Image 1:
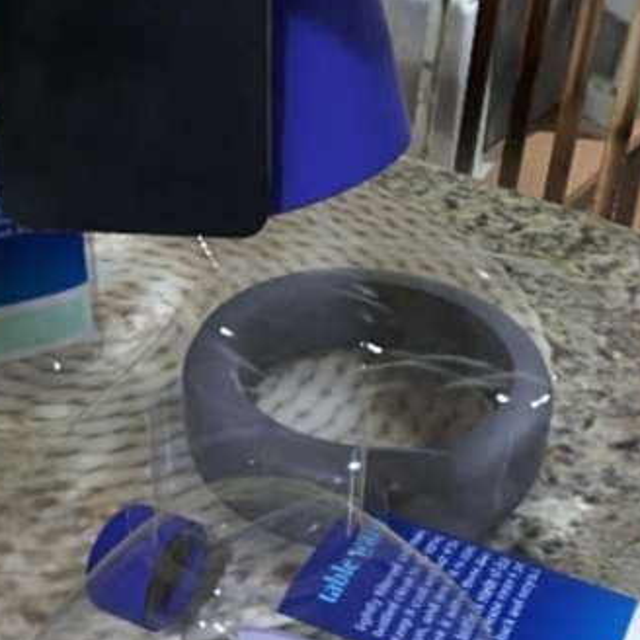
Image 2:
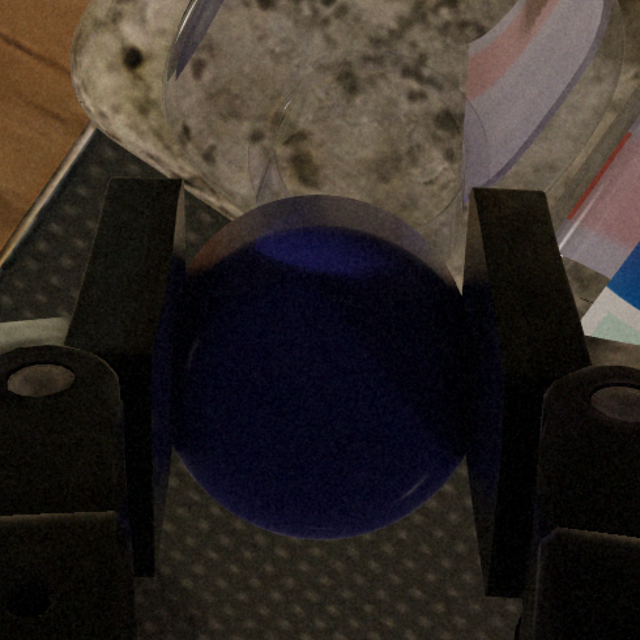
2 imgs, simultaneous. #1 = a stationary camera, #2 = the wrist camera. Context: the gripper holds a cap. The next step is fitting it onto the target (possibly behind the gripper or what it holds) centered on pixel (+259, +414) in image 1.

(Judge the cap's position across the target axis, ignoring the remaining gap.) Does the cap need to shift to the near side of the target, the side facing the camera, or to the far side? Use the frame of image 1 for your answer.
far
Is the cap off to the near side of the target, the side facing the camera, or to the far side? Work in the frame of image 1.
near
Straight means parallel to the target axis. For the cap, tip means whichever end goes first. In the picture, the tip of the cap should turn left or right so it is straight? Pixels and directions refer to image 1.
left
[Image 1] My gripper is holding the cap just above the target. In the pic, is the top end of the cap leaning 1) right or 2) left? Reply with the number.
2
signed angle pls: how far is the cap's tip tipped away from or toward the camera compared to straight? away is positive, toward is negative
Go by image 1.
-8°
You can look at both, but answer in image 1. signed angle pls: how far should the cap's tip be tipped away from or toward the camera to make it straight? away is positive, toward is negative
+8°
